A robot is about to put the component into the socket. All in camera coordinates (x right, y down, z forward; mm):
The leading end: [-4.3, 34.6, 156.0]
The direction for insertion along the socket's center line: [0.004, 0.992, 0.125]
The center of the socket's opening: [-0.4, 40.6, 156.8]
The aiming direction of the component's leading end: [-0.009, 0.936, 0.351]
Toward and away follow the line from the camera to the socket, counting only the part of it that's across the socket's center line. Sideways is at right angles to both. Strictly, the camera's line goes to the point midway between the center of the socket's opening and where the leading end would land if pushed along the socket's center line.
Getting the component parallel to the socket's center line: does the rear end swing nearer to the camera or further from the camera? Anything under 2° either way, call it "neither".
Further
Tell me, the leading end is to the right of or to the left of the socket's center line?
Left
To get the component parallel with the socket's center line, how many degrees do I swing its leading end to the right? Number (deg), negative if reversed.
0
